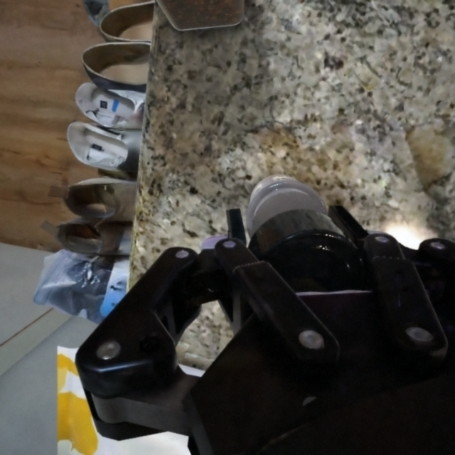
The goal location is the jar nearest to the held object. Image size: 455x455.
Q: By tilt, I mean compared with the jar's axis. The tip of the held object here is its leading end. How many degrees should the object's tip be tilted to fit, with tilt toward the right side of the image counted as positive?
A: 8.1°

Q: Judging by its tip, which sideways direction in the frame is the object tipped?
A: Left

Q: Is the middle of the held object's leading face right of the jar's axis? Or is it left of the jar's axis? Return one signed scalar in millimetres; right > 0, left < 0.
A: 0.7

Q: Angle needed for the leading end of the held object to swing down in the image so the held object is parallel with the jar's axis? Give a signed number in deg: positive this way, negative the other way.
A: 12.6

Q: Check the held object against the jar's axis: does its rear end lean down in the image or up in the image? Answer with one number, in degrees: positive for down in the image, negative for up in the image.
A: 12.6

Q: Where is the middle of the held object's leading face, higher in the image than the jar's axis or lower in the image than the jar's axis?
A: lower

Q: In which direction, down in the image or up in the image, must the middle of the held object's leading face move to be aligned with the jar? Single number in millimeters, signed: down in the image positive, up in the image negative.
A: -7.3
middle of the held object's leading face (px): (295, 255)
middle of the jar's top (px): (289, 228)
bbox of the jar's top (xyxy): [252, 191, 328, 264]
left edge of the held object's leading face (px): (246, 257)
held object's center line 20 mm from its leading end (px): (308, 280)
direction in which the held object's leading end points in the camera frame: [-0.05, -0.41, 0.91]

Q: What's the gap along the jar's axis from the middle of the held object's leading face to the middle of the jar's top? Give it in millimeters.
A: Can't tell exactly when looking along the axis: roughly 16 to 34 mm. A look from the side would help.
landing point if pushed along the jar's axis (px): (290, 242)
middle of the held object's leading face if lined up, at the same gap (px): (294, 239)
